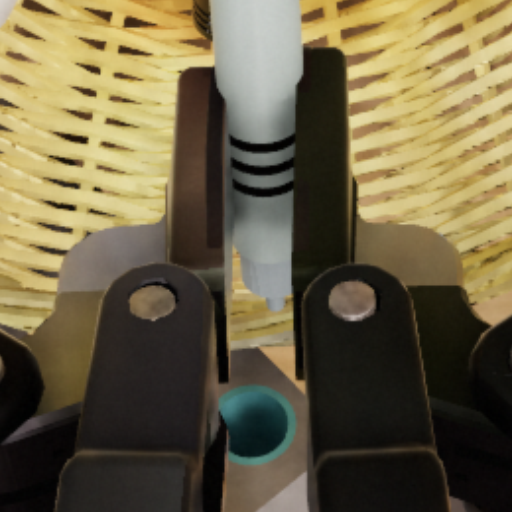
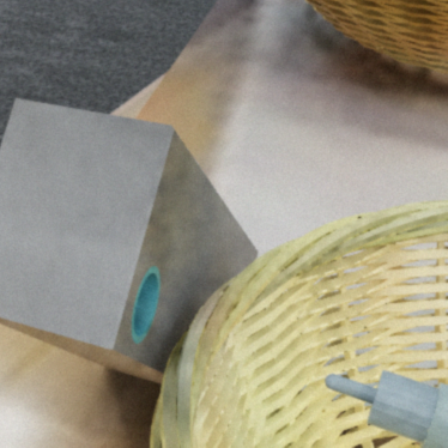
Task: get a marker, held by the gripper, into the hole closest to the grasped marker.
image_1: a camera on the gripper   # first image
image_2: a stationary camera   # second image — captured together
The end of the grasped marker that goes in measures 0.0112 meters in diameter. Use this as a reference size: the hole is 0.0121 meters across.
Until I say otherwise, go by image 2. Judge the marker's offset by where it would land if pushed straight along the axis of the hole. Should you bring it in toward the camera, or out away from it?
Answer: Out away from it
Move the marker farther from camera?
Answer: Yes
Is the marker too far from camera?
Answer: No
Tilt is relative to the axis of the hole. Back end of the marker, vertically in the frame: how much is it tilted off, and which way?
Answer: 4°, down
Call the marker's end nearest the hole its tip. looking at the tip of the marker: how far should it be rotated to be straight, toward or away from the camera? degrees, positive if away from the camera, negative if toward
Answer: +5°
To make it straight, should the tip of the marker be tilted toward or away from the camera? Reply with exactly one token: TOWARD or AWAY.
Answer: AWAY
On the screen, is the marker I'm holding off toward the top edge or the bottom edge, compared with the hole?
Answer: bottom
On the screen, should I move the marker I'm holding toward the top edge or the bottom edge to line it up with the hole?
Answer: top
